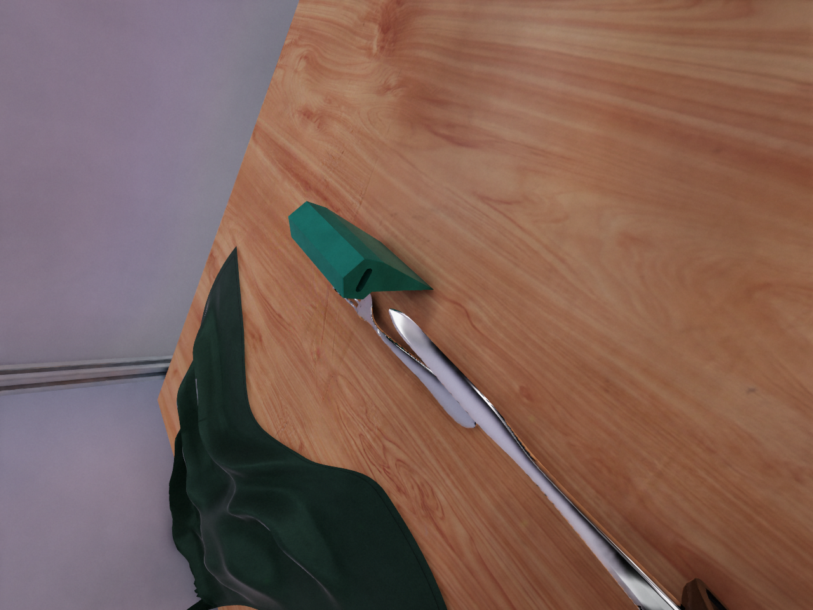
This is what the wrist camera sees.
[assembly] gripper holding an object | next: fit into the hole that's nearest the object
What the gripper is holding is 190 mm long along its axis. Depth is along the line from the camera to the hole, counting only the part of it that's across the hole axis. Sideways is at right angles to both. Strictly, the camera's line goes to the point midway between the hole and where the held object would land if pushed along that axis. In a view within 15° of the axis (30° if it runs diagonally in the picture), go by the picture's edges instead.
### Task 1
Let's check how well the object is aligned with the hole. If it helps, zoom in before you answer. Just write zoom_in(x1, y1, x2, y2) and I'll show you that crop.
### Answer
zoom_in(300, 240, 450, 390)
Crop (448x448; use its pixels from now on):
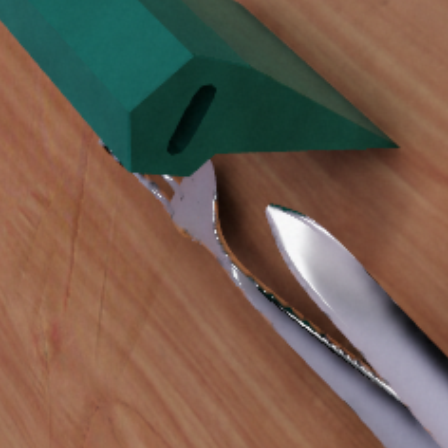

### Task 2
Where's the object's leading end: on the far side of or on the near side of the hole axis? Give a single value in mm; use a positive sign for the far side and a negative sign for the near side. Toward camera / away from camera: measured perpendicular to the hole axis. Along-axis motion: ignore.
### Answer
+15.0

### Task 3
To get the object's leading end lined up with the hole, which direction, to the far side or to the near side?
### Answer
near side

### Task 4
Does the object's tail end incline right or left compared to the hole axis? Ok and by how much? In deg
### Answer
left, 1°

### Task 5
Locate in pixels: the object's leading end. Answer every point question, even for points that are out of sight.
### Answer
[268, 207]

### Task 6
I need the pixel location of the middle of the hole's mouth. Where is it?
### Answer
[191, 120]

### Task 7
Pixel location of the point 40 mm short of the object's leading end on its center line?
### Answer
[414, 369]

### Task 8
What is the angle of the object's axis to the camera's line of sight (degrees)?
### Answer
58°

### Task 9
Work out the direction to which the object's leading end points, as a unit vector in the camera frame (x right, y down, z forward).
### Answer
[-0.59, -0.62, 0.51]

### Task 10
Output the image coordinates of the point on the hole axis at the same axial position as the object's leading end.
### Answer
[238, 169]

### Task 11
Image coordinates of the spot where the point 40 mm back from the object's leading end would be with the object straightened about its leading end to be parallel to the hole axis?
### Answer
[417, 365]

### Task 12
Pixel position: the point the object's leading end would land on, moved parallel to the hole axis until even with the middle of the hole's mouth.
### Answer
[224, 160]
